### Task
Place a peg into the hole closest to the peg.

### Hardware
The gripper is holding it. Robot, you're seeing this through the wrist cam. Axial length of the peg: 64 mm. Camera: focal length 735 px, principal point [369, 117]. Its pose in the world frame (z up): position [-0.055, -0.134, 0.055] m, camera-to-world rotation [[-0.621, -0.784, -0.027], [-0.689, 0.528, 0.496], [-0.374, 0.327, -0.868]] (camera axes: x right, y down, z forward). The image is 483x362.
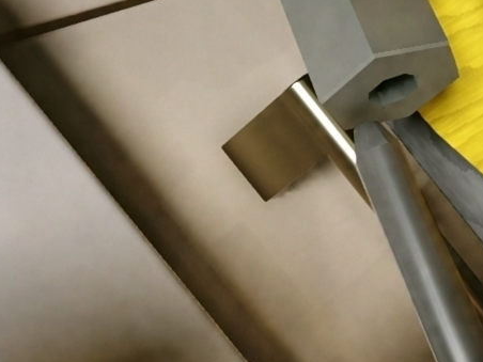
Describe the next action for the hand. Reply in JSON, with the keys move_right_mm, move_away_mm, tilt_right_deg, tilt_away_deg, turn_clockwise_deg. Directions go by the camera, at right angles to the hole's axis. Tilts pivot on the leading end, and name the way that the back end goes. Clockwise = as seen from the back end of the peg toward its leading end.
{"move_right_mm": 5.8, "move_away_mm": -3.6, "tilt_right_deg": -1, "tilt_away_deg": 0, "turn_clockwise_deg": 0}
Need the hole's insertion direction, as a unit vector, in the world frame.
[0.86, 0.00, -0.50]
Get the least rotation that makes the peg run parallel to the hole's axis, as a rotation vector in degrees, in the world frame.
[0, 1, 0]
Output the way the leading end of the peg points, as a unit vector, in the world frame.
[0.87, 0.01, -0.49]
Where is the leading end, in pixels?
[365, 126]
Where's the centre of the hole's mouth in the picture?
[393, 90]
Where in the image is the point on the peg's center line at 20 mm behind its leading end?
[418, 249]
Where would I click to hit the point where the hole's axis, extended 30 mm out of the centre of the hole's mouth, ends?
[478, 284]
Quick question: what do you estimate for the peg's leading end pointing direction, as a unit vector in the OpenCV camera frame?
[-0.36, -0.84, 0.41]
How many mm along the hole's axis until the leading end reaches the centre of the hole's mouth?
1.9 mm
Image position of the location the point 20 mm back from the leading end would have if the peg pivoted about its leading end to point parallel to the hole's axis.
[416, 250]
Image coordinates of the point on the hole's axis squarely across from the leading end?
[398, 101]
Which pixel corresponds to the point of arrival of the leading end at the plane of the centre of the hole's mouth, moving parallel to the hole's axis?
[361, 115]
